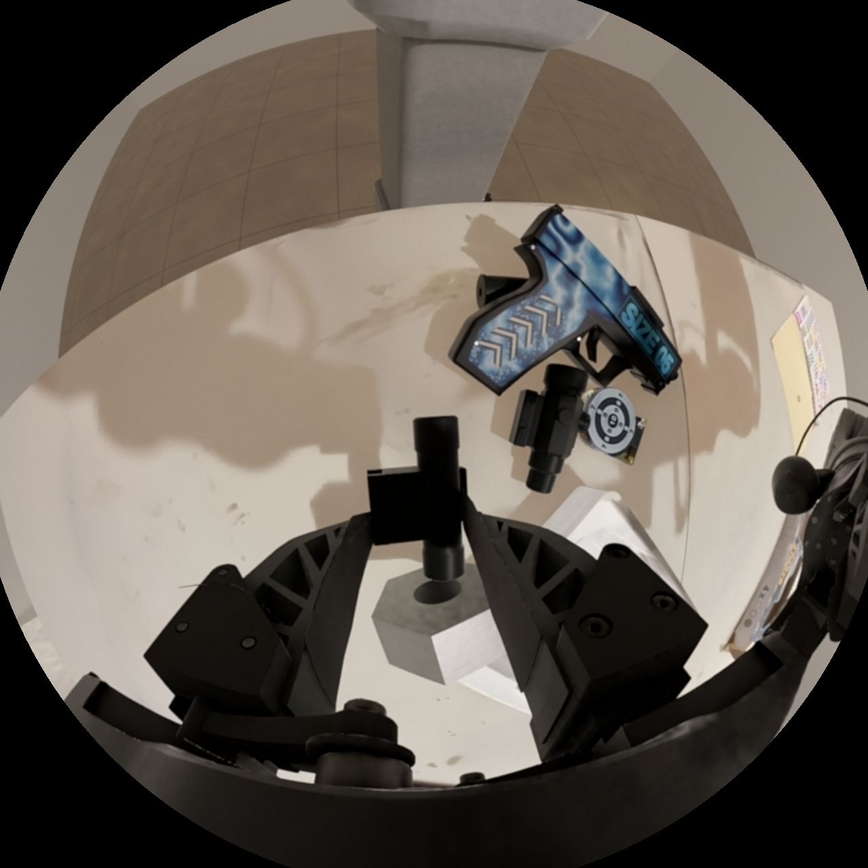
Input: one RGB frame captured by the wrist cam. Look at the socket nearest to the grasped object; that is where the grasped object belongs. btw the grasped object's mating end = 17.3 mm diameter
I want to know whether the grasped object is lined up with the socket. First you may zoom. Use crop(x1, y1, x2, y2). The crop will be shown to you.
crop(360, 440, 570, 650)
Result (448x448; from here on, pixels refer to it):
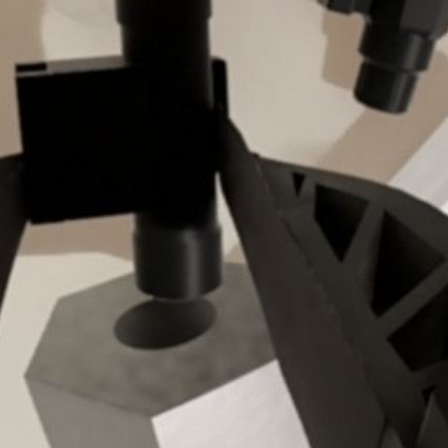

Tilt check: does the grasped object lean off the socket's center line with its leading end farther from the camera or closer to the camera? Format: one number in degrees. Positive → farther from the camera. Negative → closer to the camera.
0

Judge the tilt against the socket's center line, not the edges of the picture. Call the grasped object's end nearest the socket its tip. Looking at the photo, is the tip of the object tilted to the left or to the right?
To the left.

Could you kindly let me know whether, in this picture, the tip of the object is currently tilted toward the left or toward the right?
The tip is tilted toward the left.

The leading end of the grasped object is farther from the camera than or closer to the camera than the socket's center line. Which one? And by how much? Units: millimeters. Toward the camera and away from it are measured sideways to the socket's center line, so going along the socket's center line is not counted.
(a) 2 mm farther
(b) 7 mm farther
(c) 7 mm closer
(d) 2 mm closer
d

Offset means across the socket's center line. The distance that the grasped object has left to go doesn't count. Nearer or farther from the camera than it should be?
nearer

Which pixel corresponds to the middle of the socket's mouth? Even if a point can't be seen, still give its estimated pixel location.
(164, 320)

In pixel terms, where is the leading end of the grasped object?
(179, 283)

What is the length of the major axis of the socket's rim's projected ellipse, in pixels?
105 px

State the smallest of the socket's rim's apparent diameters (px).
53 px

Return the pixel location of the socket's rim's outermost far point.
(159, 296)

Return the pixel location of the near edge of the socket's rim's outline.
(170, 348)

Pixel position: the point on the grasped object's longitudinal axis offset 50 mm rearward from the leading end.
(164, 28)

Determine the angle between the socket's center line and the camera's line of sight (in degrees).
59°

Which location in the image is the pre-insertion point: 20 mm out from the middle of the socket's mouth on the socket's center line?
(144, 235)

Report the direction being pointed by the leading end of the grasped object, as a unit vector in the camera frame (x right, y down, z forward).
[0.06, 1.00, 0.04]

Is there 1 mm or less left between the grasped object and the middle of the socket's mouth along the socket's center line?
No

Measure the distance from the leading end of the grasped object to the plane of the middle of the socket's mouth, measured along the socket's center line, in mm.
9 mm

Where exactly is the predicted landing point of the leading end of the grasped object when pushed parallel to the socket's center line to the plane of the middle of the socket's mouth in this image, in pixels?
(188, 321)
